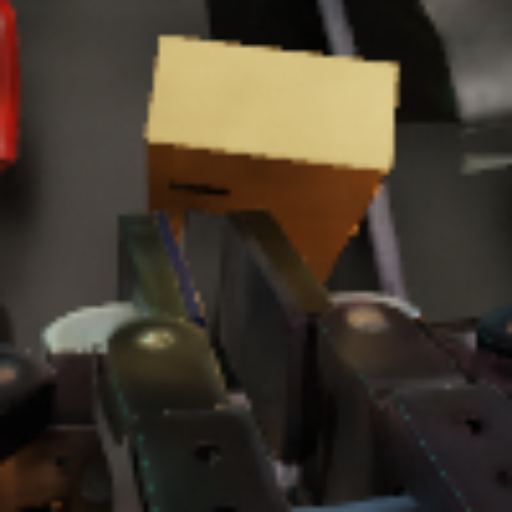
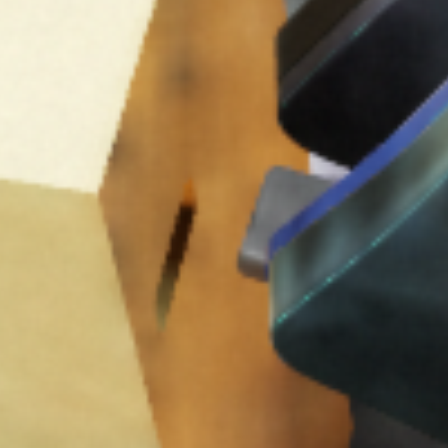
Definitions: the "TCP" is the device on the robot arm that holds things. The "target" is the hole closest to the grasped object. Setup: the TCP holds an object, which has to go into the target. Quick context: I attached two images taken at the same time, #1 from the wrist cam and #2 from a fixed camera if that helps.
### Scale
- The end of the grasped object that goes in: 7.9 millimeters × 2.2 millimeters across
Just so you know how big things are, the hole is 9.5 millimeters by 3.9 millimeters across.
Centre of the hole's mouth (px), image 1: (199, 189)
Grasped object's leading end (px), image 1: (211, 212)
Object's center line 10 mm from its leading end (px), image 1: (199, 276)
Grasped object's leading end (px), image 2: (250, 215)
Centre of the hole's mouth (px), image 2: (175, 254)
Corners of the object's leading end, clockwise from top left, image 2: (268, 155), (262, 180), (231, 277), (237, 253)
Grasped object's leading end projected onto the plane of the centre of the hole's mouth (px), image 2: (180, 205)
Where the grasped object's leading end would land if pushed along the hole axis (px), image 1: (214, 187)

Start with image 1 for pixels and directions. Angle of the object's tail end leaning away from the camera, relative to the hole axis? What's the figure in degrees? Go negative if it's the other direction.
13.2

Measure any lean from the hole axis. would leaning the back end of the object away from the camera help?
no

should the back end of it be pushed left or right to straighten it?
right

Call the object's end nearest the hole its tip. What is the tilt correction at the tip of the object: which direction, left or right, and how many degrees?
Left, 2.5°

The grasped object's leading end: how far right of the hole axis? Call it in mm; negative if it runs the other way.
2.3

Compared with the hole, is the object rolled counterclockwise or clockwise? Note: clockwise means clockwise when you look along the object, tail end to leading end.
Clockwise

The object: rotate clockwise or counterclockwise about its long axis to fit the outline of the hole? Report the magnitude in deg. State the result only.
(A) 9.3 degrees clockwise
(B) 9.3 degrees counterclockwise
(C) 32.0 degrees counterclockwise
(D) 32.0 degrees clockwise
B

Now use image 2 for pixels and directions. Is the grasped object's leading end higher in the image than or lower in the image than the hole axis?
Higher
